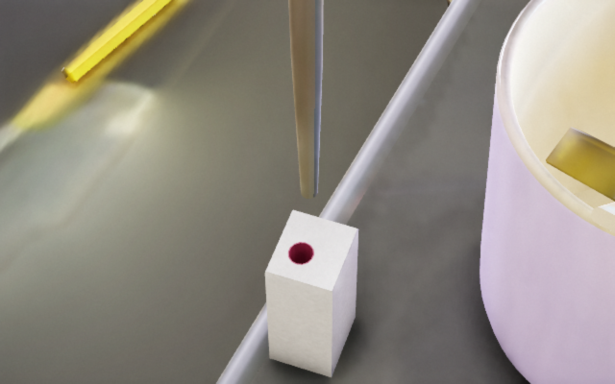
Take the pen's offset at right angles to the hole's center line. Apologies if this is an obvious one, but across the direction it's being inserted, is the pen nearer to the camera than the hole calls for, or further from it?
nearer

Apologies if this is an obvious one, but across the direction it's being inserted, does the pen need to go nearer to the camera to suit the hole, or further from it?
further

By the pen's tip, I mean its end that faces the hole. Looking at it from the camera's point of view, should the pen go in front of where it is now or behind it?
behind

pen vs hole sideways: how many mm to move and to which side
2.1 mm, left
